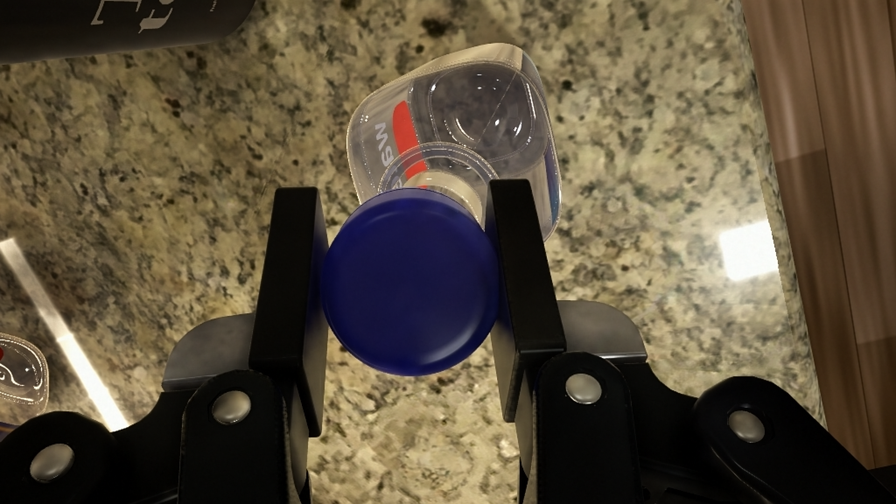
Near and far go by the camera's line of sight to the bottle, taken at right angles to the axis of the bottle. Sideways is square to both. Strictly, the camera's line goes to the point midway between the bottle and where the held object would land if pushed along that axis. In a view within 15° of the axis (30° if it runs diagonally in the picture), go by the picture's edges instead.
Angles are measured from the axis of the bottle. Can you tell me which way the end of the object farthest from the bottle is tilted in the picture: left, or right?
Right

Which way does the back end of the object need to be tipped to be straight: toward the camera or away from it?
The back end needs to be tipped away from the camera.

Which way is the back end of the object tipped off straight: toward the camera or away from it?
The back end is tipped toward the camera.

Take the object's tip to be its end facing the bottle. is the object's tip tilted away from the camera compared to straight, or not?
yes

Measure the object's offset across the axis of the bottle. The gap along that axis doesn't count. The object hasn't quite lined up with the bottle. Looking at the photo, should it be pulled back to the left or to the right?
It should be pulled back to the right.

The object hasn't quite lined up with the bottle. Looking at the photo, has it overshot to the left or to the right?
It has overshot to the left.

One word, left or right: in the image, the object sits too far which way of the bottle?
left
